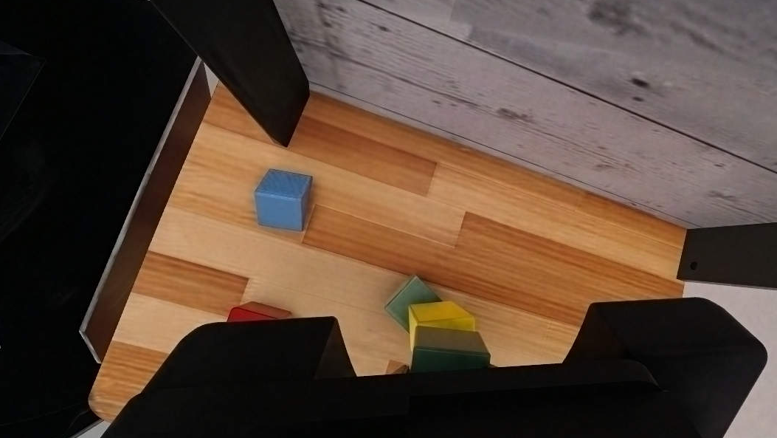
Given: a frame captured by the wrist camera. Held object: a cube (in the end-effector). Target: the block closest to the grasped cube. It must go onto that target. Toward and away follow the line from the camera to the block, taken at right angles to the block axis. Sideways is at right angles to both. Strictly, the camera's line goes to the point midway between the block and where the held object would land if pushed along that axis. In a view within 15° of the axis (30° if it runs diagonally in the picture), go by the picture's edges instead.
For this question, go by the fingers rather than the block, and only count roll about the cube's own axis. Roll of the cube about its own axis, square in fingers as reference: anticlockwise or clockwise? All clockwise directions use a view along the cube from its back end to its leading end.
clockwise
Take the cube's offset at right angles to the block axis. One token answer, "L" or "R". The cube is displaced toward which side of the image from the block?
L
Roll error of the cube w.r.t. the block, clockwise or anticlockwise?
clockwise
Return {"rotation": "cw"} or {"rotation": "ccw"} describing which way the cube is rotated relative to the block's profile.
{"rotation": "cw"}
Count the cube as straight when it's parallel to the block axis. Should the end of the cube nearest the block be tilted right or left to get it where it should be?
left
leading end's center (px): [443, 359]
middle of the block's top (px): [448, 349]
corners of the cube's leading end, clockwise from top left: [415, 324], [479, 331], [471, 394], [407, 389]
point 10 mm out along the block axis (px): [452, 354]
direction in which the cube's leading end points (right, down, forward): [-0.08, -0.01, 1.00]
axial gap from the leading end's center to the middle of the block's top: 11.8 mm
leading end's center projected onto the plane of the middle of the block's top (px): [439, 352]
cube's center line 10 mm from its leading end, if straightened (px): [447, 366]
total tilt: 8°
